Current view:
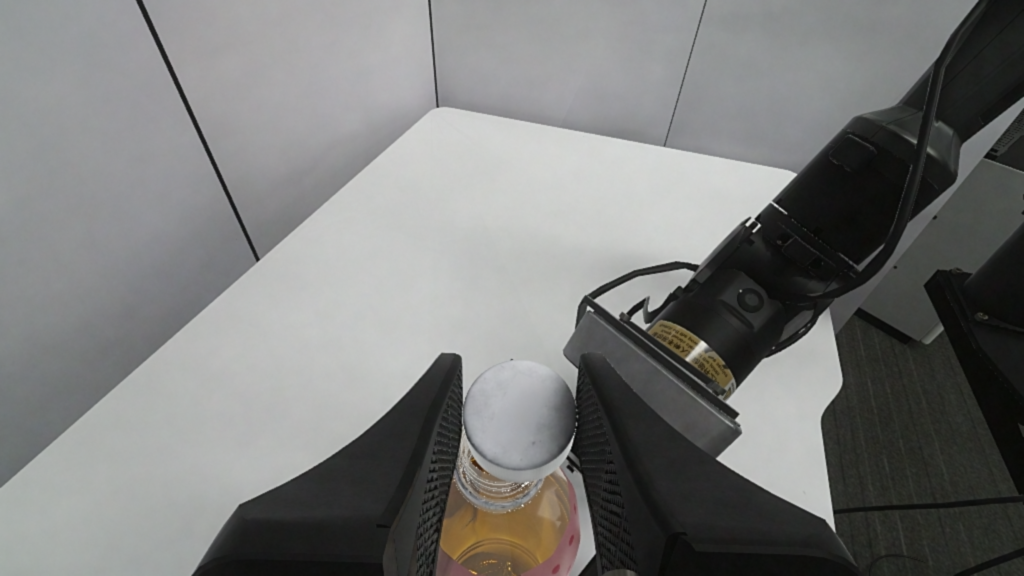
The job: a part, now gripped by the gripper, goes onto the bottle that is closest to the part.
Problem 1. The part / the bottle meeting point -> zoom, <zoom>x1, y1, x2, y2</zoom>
<zoom>350, 320, 580, 550</zoom>
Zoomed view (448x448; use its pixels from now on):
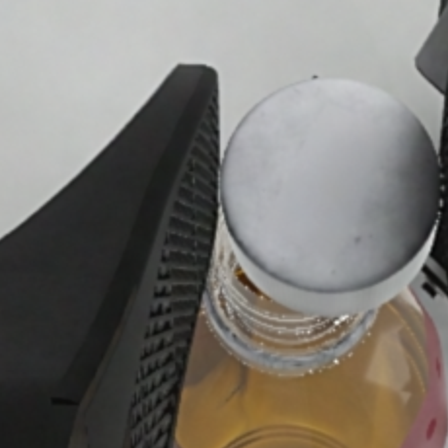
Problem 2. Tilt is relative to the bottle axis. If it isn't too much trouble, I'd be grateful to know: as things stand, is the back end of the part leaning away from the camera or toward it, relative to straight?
Toward
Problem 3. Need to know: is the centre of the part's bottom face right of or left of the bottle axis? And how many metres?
0.0057 m right
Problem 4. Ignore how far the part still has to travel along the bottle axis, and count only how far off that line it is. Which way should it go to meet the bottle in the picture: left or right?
Left
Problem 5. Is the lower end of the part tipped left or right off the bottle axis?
right
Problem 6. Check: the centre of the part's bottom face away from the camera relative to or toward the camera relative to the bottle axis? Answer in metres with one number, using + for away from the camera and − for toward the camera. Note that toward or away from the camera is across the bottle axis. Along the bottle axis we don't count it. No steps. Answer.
-0.0018
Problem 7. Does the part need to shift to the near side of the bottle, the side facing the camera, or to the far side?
far
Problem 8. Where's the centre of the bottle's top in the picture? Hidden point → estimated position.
[291, 235]
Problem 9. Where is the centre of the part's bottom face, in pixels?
[331, 207]
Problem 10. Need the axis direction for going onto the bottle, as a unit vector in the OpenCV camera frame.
[-0.03, 0.72, 0.70]
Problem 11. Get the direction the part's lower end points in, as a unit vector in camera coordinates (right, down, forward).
[0.02, 0.60, 0.80]
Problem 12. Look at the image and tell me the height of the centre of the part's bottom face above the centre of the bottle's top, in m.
0.0122
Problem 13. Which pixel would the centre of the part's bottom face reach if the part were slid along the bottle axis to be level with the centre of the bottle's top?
[327, 248]
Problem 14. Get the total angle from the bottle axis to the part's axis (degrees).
10
